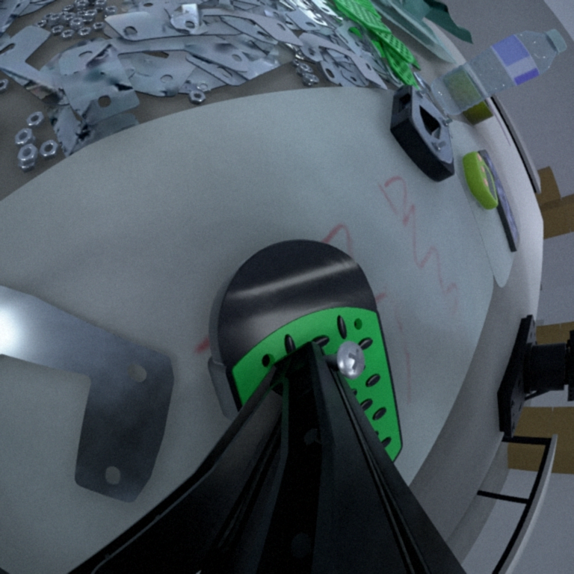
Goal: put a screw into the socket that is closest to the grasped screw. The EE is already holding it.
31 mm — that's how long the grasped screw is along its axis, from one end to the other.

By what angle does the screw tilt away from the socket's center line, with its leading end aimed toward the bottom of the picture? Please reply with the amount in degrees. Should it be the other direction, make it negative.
9

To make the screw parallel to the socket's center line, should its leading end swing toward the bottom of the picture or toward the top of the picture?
Up

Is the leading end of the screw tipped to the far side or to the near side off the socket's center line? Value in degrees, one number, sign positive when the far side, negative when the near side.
-2

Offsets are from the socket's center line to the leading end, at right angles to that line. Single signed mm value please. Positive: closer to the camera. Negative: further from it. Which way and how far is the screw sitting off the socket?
-1

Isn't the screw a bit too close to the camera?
No

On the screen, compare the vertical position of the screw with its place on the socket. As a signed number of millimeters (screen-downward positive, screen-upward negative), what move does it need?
-2 mm

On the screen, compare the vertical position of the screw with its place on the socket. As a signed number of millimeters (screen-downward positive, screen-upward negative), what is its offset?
+2 mm
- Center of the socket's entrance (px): (268, 361)
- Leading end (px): (273, 370)
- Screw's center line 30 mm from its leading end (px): (352, 359)
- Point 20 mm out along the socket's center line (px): (309, 366)
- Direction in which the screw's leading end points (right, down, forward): [-0.57, 0.30, 0.76]
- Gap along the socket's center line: 2 mm
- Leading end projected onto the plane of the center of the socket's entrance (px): (269, 369)
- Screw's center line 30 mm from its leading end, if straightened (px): (346, 383)
